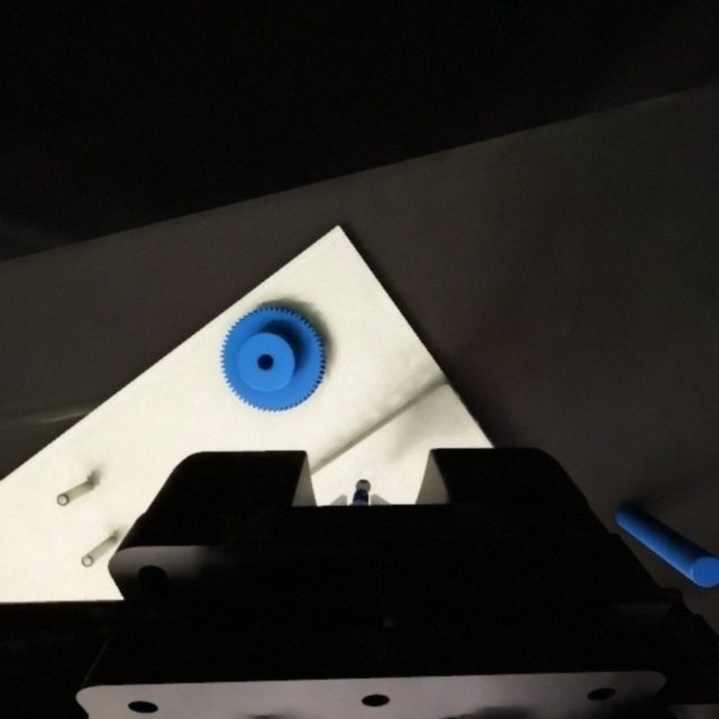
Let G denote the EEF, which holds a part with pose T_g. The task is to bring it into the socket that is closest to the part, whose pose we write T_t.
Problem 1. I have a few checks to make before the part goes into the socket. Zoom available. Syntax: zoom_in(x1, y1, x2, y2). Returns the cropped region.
zoom_in(290, 440, 410, 560)
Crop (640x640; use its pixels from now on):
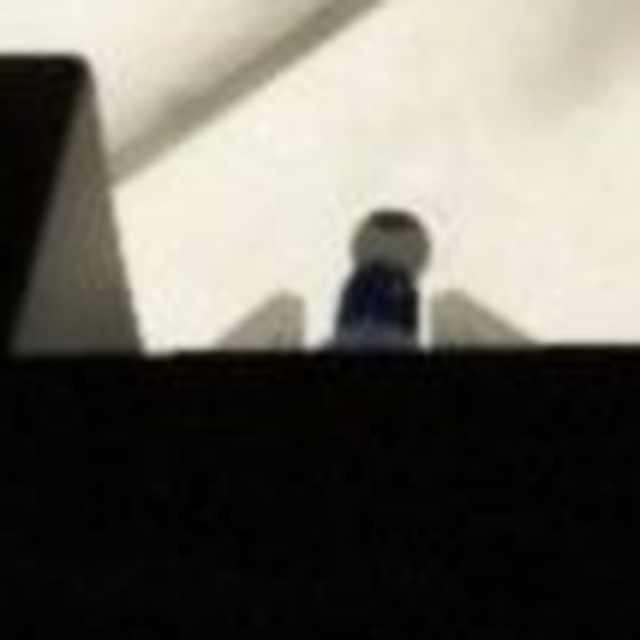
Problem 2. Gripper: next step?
Swing the part's tail end 5.3° further from the camera, pivoting on its leading end. Shift the part 0.7 mm to the right and 4.0 mm further from the camera. Then guide it straight in.
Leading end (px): [379, 300]
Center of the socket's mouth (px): [390, 248]
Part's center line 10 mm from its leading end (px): [375, 344]
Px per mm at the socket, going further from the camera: 8.9
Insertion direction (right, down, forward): [0.05, -0.07, 1.00]
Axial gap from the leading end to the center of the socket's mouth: 19.7 mm
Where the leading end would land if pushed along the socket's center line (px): [387, 212]
